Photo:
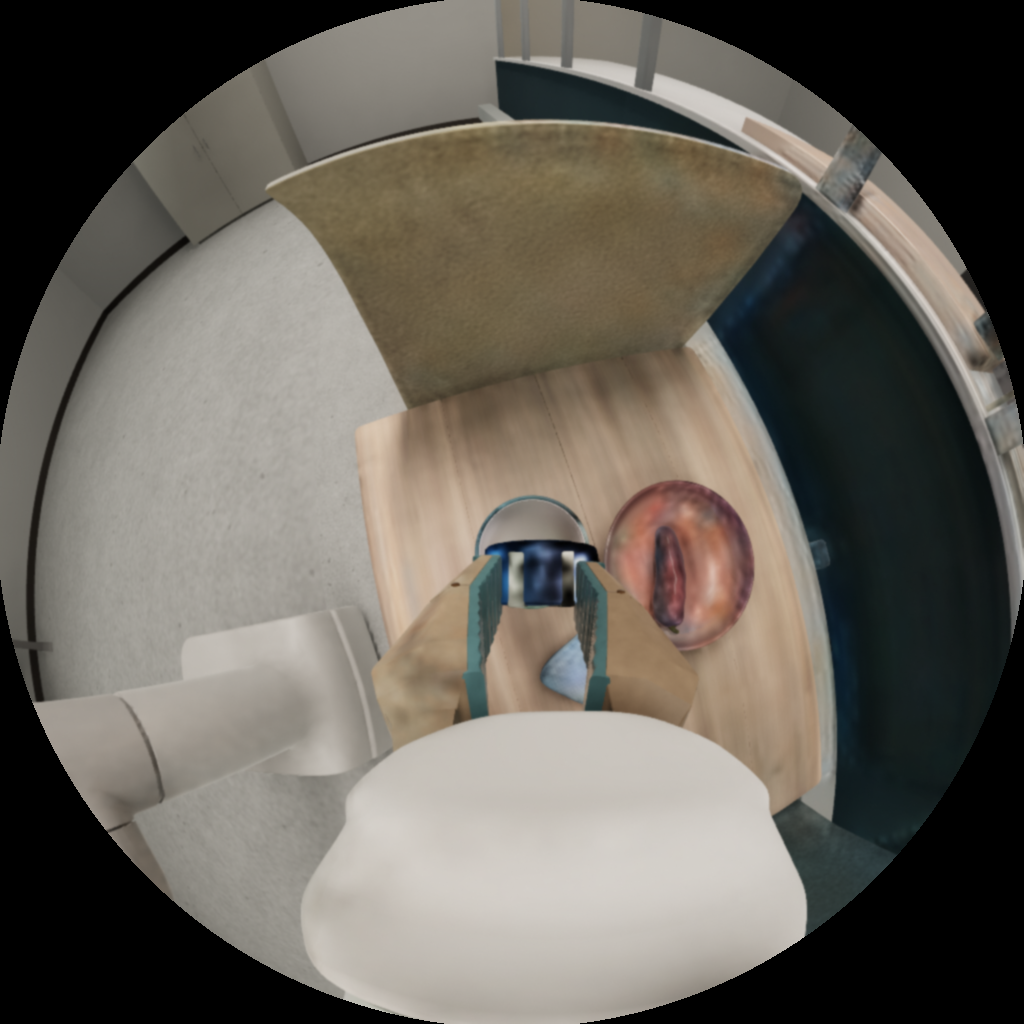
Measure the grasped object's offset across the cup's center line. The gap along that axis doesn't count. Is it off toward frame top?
No
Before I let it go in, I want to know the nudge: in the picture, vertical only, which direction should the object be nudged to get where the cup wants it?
Up
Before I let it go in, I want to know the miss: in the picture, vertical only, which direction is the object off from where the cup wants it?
Down
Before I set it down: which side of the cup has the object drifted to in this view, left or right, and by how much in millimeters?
Right, 4 millimeters
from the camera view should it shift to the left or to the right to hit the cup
to the left
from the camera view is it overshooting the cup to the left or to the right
to the right
